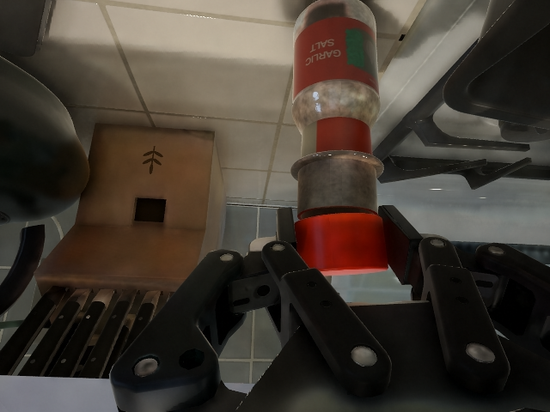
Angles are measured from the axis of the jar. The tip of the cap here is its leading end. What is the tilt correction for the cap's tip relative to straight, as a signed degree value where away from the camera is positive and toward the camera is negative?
+2°
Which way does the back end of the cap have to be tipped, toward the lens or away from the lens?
Toward the lens
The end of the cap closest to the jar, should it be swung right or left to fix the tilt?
It should be swung right.
